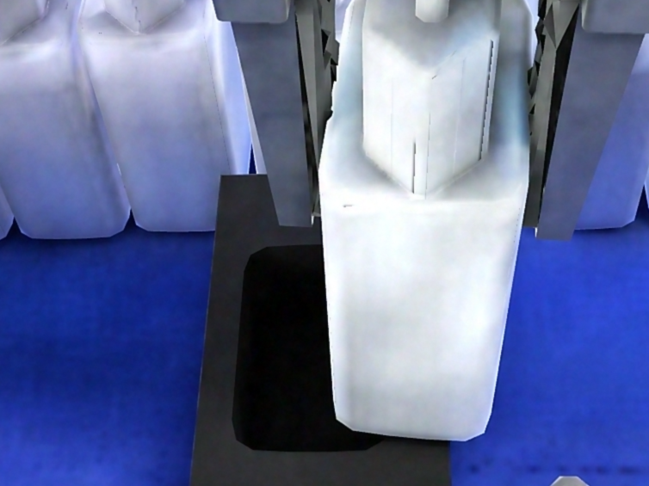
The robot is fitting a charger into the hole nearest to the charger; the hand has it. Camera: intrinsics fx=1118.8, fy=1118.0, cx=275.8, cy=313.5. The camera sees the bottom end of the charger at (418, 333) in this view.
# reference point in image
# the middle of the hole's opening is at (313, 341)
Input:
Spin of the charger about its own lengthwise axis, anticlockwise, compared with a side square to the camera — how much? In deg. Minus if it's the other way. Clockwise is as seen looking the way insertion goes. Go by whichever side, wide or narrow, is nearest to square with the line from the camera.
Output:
-2

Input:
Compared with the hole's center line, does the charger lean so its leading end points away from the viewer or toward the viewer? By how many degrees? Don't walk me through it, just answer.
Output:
1 deg toward

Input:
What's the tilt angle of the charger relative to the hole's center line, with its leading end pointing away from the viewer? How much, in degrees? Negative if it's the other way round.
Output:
-1

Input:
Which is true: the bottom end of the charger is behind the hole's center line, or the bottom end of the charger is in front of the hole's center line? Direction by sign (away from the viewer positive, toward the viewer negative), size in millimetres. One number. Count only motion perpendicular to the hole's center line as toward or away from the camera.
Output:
0

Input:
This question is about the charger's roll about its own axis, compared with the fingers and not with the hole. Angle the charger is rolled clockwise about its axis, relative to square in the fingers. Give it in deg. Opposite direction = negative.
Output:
1

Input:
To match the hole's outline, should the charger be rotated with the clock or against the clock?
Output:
against

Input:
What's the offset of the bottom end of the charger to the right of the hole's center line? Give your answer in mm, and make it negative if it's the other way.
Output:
17

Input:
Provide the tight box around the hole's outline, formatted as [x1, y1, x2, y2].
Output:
[229, 243, 390, 451]

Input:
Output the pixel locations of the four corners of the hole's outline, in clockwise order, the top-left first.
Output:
(246, 245), (388, 243), (390, 451), (229, 451)

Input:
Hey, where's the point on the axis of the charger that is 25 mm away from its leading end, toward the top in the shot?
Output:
(423, 236)

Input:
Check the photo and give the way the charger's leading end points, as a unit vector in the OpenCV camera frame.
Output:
[0.07, 0.57, 0.82]

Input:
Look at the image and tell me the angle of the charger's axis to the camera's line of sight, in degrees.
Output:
34

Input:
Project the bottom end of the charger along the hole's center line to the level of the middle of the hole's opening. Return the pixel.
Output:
(418, 336)

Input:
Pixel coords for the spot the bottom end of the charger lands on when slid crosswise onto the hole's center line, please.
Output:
(312, 339)
